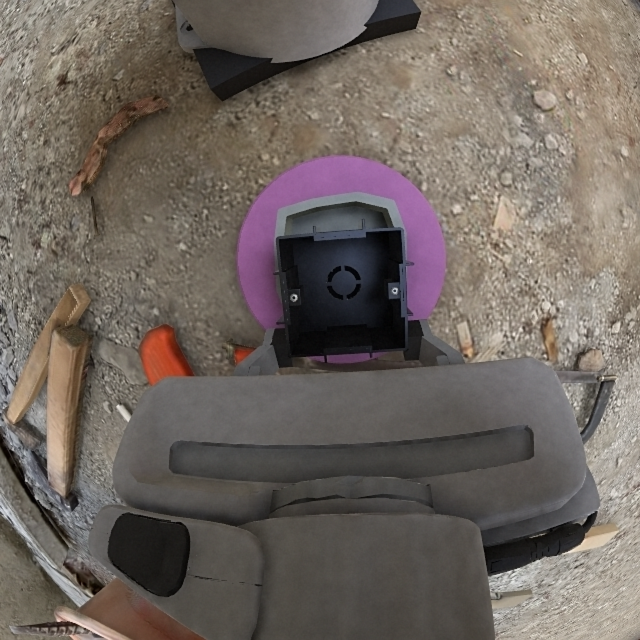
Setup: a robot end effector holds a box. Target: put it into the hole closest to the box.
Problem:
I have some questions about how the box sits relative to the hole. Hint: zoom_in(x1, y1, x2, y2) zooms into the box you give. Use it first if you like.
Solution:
zoom_in(190, 90, 490, 390)
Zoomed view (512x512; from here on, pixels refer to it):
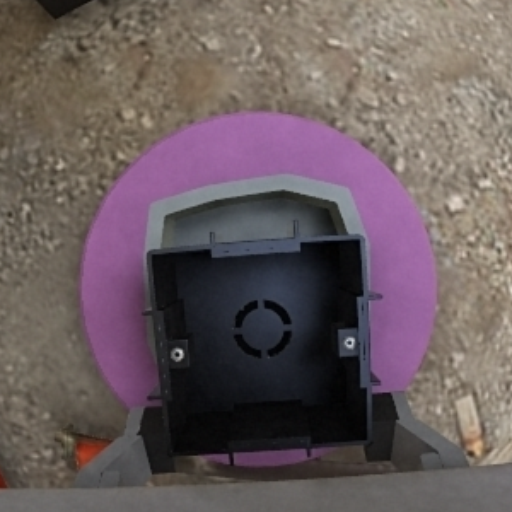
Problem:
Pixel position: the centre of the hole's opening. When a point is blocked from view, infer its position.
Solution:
[257, 292]
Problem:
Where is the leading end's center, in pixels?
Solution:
[262, 328]
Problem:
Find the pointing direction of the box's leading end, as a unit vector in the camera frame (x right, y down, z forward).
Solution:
[0.07, -0.24, 0.97]
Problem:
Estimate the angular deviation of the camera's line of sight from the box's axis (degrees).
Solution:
7.5°
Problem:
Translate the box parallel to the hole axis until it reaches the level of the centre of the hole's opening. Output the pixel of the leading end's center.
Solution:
[262, 328]
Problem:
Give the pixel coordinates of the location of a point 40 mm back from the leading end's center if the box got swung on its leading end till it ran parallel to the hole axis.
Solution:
[261, 345]
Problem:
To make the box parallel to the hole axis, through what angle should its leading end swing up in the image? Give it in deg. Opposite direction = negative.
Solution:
-0.4
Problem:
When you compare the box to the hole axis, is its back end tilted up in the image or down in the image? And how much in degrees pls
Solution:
Down, 0.4°
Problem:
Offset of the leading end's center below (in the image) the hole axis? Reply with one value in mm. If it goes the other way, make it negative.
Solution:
13.5
